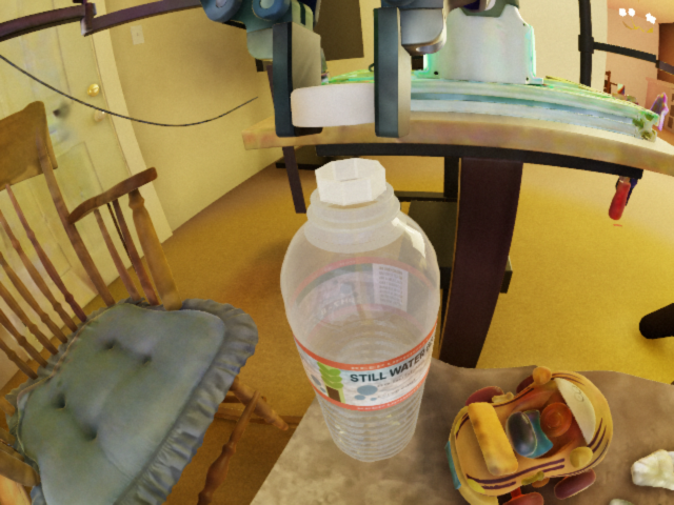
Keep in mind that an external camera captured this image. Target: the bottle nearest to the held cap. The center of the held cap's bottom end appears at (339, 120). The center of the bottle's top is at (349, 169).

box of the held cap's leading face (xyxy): [292, 115, 385, 127]
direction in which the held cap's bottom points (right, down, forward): [0.07, 0.86, 0.51]
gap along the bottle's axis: 16.2 mm
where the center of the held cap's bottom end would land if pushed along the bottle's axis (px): (344, 168)
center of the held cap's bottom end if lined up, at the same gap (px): (343, 120)
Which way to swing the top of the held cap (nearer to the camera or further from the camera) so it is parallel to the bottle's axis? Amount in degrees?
nearer, 5°
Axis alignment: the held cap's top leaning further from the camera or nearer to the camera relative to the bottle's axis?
further
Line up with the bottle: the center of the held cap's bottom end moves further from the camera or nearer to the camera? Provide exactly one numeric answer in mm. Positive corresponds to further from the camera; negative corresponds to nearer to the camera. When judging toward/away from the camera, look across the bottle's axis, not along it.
-1.1
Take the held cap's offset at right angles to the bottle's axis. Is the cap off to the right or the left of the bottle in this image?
The left
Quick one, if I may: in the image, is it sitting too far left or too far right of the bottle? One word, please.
left
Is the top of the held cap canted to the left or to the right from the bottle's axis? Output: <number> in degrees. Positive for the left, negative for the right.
-3
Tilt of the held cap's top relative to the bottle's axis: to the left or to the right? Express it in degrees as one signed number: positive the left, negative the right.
-3
